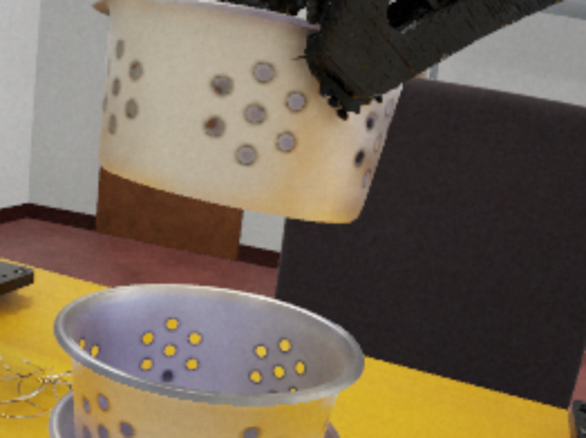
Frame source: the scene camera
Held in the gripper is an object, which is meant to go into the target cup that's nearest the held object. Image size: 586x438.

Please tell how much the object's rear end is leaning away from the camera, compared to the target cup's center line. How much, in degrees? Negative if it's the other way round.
3
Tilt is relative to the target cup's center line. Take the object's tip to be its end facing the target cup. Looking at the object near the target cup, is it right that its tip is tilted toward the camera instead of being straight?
Yes
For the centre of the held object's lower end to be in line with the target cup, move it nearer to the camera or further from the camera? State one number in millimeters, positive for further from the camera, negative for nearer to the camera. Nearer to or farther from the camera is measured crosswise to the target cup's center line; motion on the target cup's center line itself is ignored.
1
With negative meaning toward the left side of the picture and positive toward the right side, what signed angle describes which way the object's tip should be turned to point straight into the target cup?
+6°
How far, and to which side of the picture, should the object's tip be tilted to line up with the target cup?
6° to the right
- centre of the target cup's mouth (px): [211, 331]
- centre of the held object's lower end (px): [227, 191]
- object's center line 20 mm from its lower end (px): [245, 104]
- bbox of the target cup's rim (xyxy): [68, 288, 352, 392]
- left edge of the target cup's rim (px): [70, 314]
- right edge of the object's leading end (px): [354, 220]
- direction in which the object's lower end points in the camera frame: [-0.19, 0.95, 0.25]
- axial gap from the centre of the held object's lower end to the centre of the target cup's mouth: 34 mm
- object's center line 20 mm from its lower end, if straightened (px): [236, 102]
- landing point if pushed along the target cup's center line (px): [211, 333]
